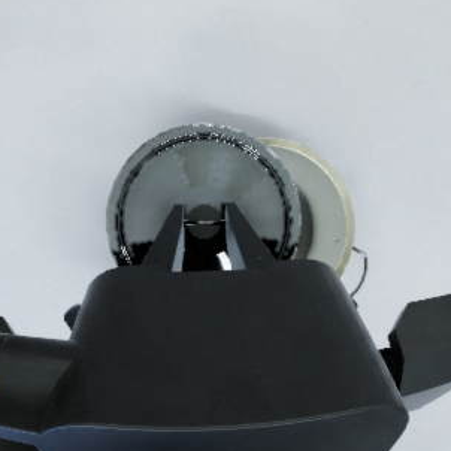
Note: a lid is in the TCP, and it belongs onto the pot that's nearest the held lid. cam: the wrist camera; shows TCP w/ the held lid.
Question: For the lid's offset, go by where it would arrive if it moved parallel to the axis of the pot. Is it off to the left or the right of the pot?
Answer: left

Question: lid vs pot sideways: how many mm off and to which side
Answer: 33.6 mm, left

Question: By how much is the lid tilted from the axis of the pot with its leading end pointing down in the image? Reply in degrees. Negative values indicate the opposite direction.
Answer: -3

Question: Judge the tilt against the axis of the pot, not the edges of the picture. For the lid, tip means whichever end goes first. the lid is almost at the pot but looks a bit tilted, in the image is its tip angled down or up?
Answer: its tip is angled up.

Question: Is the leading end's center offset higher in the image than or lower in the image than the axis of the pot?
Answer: Higher

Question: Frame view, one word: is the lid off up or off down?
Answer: up

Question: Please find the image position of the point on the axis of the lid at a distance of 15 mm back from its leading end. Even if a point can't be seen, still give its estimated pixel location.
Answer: [204, 222]

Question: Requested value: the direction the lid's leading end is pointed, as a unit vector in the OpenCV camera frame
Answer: [0.05, 0.09, 0.99]

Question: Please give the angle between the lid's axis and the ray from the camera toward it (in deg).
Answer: 3

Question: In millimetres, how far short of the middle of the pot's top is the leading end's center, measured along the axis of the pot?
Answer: Hard to tell from nearly end-on: probably 0 to 13 mm. A side view would settle it.

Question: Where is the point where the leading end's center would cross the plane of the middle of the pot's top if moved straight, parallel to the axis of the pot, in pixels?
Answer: [204, 221]

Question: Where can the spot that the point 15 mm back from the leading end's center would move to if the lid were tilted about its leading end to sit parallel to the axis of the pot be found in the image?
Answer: [203, 220]

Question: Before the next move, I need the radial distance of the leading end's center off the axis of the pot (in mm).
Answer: 33.9
